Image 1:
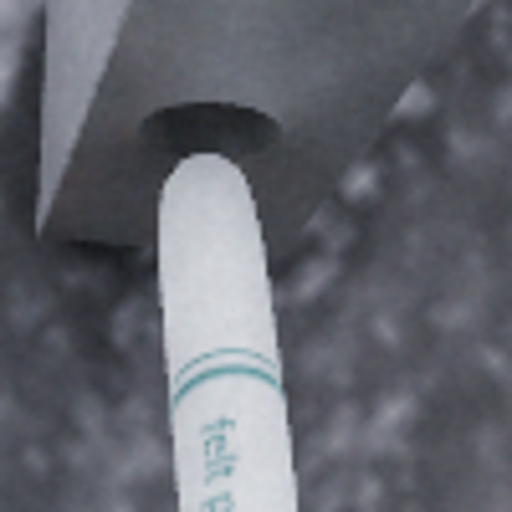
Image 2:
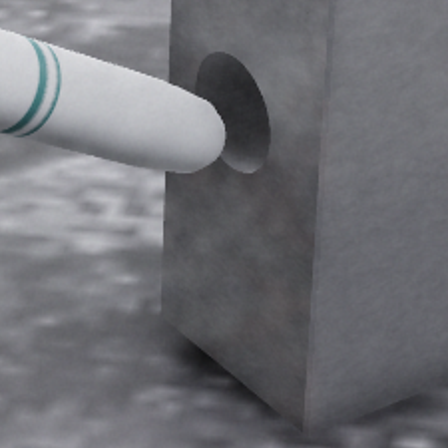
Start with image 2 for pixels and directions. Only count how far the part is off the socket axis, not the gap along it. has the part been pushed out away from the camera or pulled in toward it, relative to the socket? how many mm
pushed out away from the camera, 2 mm
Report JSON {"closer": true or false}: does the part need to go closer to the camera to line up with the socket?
{"closer": true}
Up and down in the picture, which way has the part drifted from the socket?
Down
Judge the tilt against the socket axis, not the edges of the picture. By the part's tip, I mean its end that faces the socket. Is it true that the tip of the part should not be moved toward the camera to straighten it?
No
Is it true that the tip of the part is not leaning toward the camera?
Yes
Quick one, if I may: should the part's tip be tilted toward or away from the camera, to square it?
Toward
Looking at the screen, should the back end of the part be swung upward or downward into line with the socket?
downward
